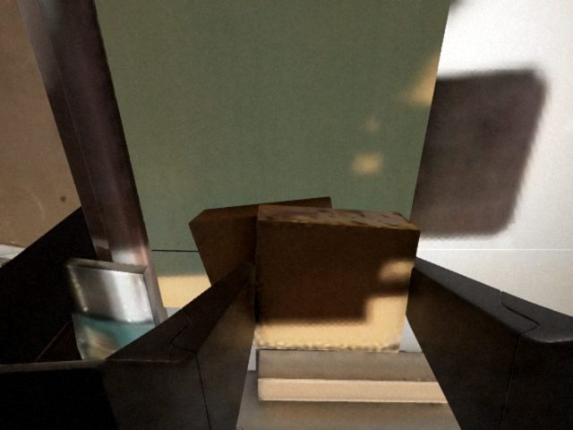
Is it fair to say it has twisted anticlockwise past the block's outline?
No

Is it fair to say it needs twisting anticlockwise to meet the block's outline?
Yes

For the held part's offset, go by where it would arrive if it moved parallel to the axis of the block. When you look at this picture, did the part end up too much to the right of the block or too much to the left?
right

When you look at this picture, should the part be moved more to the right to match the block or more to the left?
left

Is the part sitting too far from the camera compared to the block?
No

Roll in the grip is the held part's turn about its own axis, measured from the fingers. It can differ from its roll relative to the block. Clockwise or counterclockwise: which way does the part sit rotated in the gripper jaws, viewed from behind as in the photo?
Clockwise

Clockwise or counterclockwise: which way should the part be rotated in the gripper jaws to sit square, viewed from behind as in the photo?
Counterclockwise
